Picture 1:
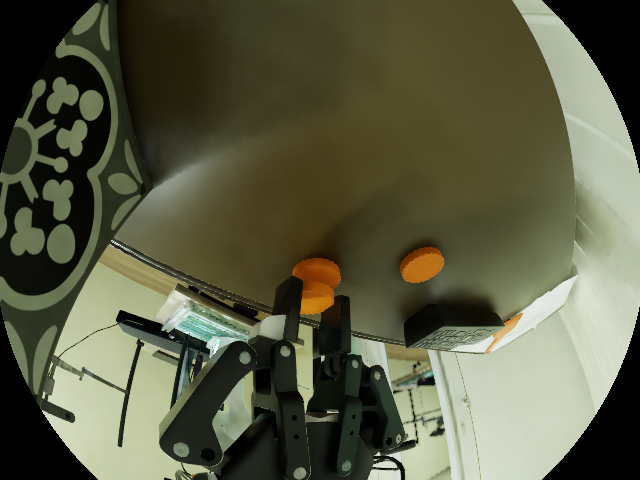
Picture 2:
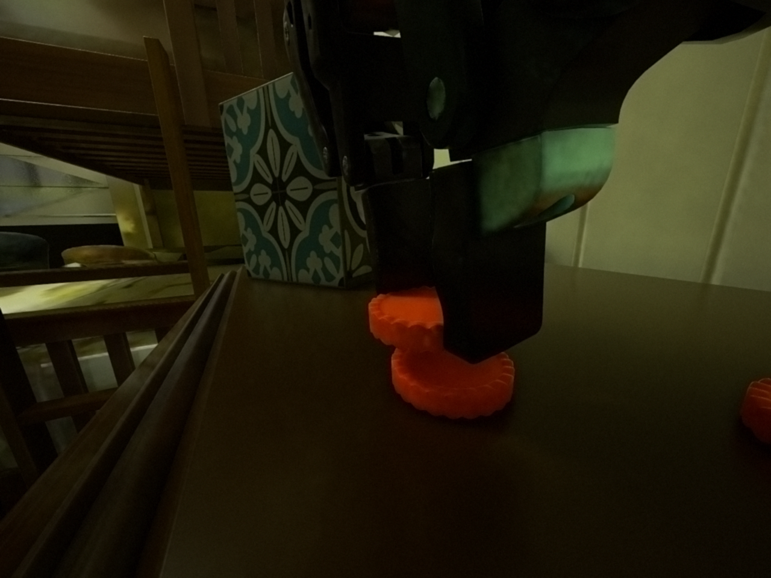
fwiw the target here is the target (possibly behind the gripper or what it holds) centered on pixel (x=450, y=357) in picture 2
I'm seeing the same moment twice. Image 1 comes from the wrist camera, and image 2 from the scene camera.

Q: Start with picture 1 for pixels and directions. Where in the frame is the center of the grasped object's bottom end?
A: (308, 294)

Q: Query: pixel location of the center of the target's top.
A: (316, 281)

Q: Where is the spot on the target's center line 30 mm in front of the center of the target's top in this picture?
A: (317, 322)

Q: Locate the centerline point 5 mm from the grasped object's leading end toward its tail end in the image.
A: (308, 301)

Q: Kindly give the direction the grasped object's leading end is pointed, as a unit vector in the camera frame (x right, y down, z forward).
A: [-0.03, -0.70, 0.71]

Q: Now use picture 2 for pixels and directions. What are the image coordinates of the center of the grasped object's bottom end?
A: (429, 324)

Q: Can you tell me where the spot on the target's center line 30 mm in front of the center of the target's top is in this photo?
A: (452, 246)

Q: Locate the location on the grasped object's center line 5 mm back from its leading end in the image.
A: (429, 307)

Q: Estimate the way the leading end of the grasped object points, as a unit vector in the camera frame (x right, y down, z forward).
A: [0.05, 0.96, 0.26]

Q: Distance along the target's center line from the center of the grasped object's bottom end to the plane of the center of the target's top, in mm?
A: 9 mm

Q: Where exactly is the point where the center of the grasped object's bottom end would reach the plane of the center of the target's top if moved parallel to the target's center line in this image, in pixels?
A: (429, 356)

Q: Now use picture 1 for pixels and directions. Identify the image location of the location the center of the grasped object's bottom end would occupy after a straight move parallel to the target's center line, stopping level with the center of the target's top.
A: (308, 282)

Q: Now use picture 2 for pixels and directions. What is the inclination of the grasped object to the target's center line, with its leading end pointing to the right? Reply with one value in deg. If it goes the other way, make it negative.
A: +1

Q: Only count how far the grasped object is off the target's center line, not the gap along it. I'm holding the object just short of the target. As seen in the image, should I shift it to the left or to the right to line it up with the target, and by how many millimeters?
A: To the right, 6 mm

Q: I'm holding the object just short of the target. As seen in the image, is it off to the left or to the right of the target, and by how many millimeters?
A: To the left, 6 mm

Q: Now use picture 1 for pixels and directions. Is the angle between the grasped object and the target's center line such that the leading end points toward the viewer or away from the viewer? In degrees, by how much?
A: 1 degree toward

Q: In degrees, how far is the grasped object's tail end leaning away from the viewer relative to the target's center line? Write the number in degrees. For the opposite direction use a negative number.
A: +1
